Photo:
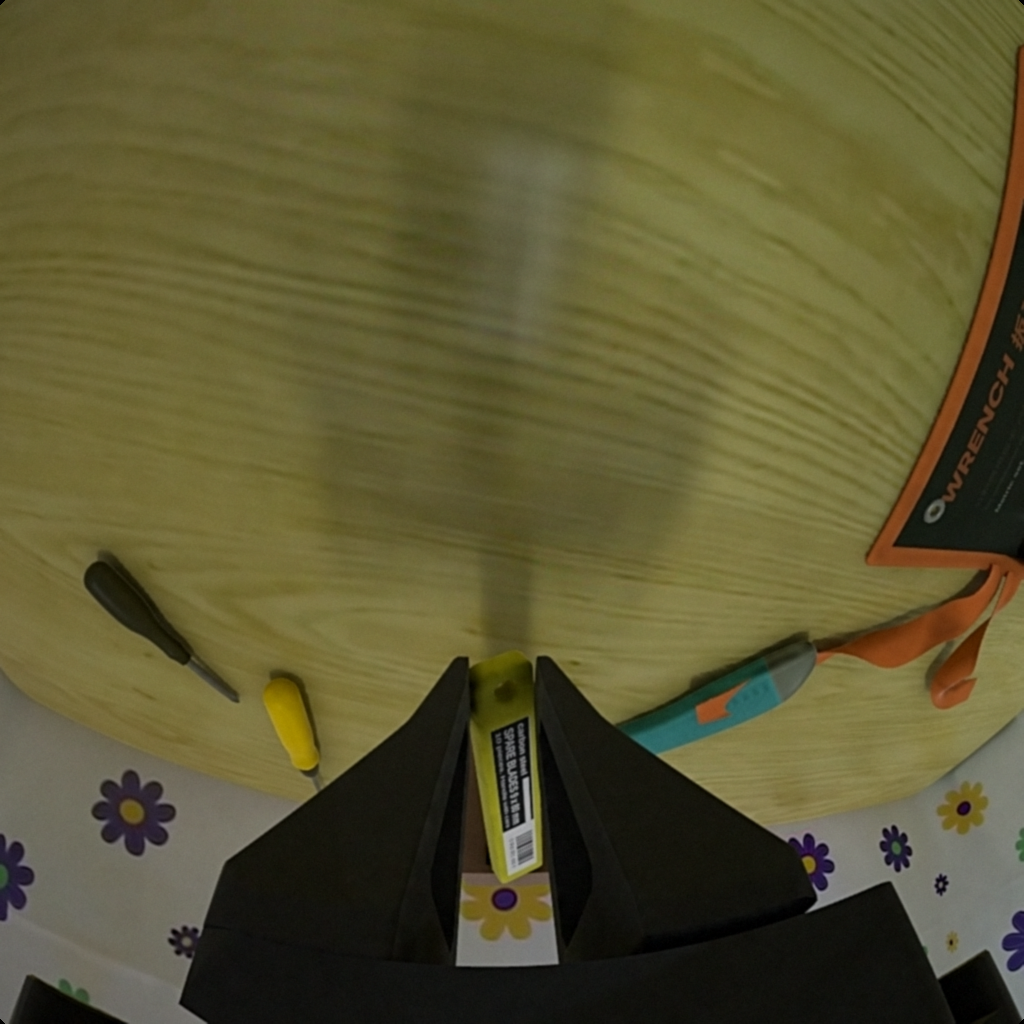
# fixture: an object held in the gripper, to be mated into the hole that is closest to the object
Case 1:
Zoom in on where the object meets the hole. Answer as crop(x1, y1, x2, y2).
crop(460, 780, 600, 920)
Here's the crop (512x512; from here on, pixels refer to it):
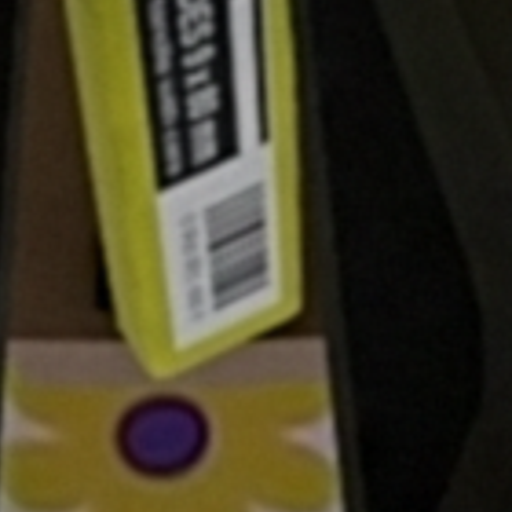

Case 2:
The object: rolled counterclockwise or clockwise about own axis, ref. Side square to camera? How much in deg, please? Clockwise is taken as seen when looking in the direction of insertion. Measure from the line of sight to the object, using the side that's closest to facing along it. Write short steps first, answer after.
Across its leading end, its midline runs from (135, 356) to (284, 284)
Square to the camera, that would run from (125, 327) to (295, 313)
So it's rolled about 25° counterclockwise
Answer: Counterclockwise, 25°

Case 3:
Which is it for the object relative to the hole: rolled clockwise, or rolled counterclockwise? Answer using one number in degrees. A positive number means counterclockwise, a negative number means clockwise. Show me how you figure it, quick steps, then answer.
Across its leading end, its midline runs from (135, 356) to (284, 284)
Matched to the hole, that would run from (125, 322) to (296, 318)
So it's rolled about 29° counterclockwise
Answer: 29

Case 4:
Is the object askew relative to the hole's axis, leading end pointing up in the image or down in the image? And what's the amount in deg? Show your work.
Leading end at (210, 321)
50 mm back along its center line: (185, 58)
If it were straight, that would be at (196, 184)
The difference has a component of 131.6 px up in the image
At about 11.51 px/mm, that's 131.6 / 11.51 = 11.4 mm
Its back end leans asin(11.4 / 50) = 13° that way, so its leading end points down in the image
Answer: Down, 13°

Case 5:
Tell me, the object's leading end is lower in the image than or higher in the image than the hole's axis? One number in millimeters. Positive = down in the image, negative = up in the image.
6.7

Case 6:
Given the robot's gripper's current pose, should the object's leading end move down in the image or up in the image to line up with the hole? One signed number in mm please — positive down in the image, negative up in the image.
-6.7

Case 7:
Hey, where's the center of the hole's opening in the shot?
(172, 270)

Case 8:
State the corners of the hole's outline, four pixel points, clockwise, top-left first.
(85, 229), (259, 228), (261, 309), (83, 310)

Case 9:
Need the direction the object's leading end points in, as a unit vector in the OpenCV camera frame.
[0.05, 0.92, 0.39]

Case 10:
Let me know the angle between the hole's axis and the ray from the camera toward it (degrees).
15°

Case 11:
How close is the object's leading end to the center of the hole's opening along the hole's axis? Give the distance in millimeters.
Unclear from nearly end-on: probably 0 to 7 mm. A side view would settle it.

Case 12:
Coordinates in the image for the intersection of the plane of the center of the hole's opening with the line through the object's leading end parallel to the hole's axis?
(211, 328)

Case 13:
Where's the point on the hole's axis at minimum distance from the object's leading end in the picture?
(170, 261)
